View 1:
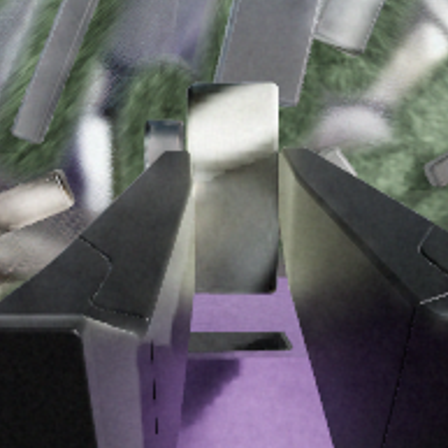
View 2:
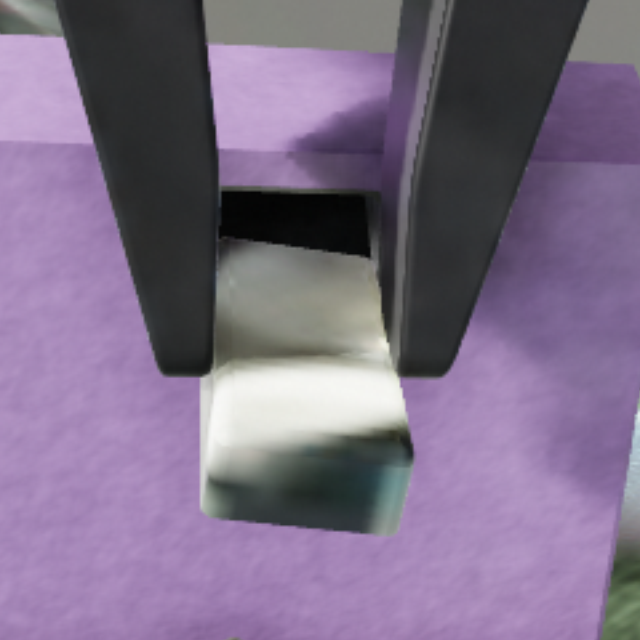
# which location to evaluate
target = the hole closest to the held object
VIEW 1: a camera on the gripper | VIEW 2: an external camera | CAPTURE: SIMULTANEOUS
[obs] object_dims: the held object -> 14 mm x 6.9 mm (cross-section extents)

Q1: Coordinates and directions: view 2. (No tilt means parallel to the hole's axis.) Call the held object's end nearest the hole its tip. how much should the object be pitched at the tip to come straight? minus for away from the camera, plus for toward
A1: +5°
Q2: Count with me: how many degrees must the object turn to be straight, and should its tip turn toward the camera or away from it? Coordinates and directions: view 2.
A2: 5 degrees, toward the camera.
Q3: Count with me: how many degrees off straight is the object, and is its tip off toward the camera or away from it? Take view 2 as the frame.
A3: 5 degrees, away from the camera.
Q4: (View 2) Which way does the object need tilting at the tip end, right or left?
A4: Right
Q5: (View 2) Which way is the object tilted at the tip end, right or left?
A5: Left
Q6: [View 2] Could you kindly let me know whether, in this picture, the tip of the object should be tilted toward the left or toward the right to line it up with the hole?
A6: The tip should be tilted toward the right.
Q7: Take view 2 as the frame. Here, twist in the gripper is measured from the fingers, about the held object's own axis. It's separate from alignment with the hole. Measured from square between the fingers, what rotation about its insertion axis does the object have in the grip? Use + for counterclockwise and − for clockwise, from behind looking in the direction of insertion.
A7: -7°
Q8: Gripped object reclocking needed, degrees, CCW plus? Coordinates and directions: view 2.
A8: +7°
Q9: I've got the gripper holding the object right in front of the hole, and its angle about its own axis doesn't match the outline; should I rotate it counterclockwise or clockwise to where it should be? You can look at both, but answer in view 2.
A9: Rotate it 8° counterclockwise.
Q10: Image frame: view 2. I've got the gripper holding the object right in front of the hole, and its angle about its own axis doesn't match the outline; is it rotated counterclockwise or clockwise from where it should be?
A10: It's rotated 8° clockwise from where it should be.
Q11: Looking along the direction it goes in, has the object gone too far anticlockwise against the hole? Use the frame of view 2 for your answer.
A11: No
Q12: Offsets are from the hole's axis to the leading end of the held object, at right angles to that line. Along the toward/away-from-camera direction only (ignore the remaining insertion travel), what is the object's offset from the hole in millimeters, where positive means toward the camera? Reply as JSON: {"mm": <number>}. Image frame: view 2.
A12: {"mm": 1.5}
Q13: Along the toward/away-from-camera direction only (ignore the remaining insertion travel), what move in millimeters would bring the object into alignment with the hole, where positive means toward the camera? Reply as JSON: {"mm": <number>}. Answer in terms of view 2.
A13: {"mm": -1.5}
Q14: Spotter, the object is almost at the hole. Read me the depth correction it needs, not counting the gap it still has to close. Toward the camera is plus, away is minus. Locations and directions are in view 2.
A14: -1.5 mm
